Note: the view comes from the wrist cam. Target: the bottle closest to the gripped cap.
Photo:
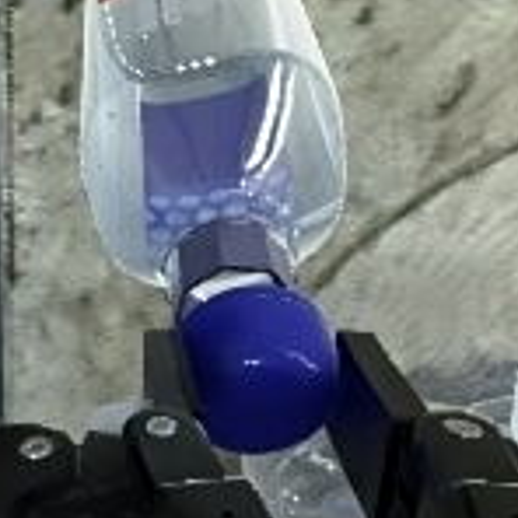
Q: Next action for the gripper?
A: Move the gripped cap 1.9 mm to the left. Then guide it straight on.
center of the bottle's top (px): (234, 313)
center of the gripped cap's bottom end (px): (248, 339)
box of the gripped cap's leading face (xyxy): [172, 280, 325, 391]
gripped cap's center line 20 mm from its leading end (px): (262, 411)
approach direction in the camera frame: [0.01, -0.72, 0.70]
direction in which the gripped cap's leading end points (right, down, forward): [-0.01, -0.72, 0.70]
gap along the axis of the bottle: 8.5 mm
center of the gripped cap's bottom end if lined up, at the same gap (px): (239, 340)
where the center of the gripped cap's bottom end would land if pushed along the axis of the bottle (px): (243, 312)
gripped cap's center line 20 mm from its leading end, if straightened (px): (260, 411)
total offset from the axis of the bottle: 1.9 mm
